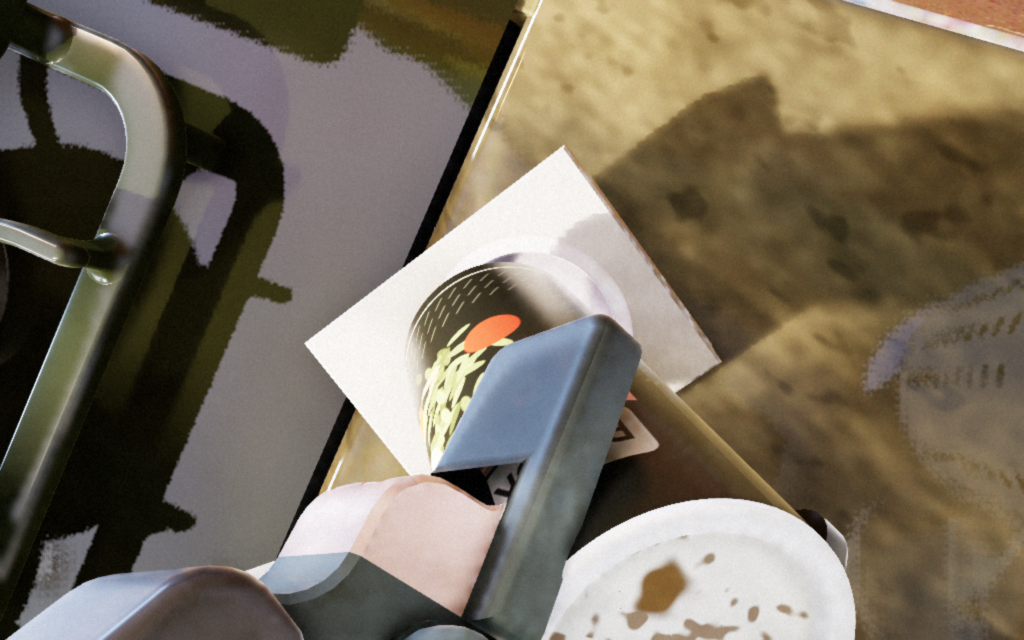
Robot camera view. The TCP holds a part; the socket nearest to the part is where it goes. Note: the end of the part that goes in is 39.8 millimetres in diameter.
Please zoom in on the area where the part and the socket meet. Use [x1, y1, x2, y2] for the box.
[130, 10, 760, 640]
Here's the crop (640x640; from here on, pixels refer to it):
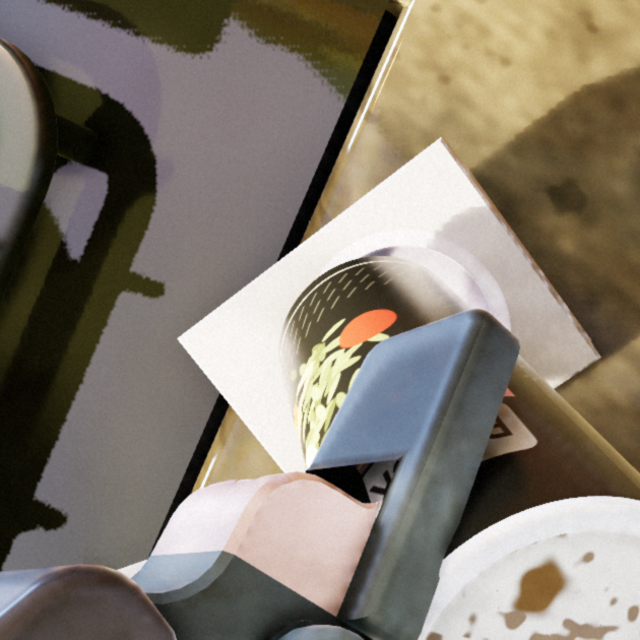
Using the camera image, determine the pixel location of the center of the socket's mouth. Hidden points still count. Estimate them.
(405, 334)
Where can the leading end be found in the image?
(374, 349)
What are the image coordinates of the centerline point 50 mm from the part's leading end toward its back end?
(444, 468)
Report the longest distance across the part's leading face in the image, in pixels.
193 px
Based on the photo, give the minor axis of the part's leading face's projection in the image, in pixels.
177 px
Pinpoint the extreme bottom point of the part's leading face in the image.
(372, 436)
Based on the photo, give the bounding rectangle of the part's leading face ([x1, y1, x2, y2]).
[278, 255, 466, 436]
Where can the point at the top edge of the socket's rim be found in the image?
(406, 245)
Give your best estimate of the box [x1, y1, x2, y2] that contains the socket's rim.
[318, 245, 494, 419]
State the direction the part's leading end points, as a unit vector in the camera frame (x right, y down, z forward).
[-0.22, -0.32, 0.92]
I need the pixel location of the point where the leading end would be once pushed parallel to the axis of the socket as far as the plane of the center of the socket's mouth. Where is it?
(383, 328)
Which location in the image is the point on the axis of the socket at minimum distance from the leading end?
(399, 356)
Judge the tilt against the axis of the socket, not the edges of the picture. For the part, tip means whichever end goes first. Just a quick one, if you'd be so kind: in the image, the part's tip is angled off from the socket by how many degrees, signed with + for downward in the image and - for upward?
-7°
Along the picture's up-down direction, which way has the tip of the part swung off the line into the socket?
Upward
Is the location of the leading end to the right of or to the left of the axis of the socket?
left
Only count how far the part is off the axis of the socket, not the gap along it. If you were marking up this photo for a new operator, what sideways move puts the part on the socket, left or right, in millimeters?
Right, 5.1 mm
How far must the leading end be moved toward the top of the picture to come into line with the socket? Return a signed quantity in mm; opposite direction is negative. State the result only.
-1.3
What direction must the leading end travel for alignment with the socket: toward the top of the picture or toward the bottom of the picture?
down
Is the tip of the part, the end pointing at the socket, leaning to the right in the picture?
No
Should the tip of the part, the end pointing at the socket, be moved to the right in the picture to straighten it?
Yes
